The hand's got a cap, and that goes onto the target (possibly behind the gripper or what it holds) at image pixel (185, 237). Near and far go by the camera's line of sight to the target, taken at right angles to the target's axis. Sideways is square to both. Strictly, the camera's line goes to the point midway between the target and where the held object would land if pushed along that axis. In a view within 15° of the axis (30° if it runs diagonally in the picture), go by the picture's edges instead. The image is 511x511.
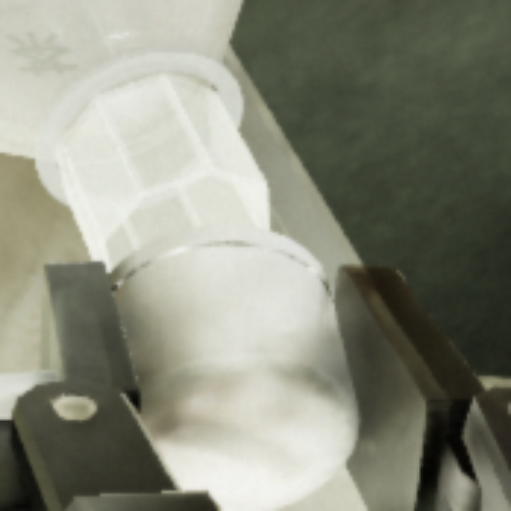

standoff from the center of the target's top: 14 mm
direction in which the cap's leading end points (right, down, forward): [0.00, -0.72, 0.70]

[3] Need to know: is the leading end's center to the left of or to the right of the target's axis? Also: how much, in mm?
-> left, 1 mm

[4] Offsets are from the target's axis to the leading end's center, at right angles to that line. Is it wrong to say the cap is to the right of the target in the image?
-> Yes
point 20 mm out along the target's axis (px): [241, 350]

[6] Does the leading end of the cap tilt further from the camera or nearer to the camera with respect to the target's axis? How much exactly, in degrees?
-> further, 9°

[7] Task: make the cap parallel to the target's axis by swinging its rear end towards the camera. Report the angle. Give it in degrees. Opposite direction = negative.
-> -9
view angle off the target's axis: 54°

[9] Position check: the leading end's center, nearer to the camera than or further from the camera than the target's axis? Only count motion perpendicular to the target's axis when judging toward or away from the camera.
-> nearer

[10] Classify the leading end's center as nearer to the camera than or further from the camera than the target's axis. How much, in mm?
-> nearer, 2 mm
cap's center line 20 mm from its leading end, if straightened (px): [271, 435]

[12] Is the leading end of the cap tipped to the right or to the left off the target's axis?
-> right
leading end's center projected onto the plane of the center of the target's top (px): [172, 231]
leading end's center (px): [210, 309]
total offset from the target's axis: 3 mm
